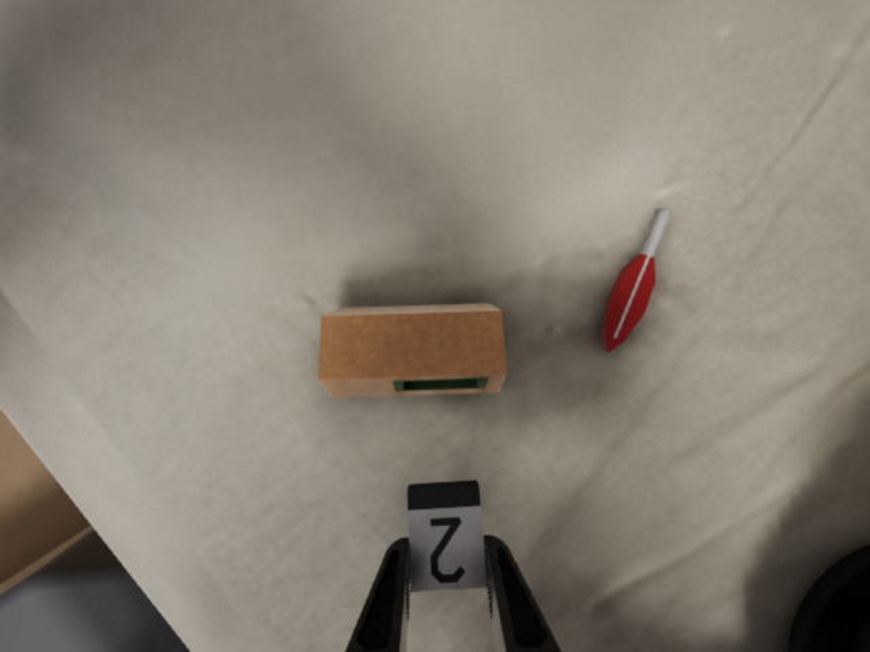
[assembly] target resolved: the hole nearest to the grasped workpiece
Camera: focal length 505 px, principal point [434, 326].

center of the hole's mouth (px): [440, 384]
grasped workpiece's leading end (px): [442, 482]
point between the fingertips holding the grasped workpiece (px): [447, 549]
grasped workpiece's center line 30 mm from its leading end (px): [448, 572]
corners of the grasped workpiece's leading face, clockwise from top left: [407, 484], [478, 479], [476, 481], [408, 485]
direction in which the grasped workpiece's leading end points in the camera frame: [-0.06, -0.92, 0.38]
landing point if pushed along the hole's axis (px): [438, 380]

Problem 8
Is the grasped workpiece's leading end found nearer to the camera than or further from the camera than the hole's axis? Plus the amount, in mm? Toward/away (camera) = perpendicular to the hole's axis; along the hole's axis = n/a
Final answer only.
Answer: nearer, 7 mm

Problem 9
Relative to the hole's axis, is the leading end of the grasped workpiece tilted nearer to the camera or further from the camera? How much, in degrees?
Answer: 0°

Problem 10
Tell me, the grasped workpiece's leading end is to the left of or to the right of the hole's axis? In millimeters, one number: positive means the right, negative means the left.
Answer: -1
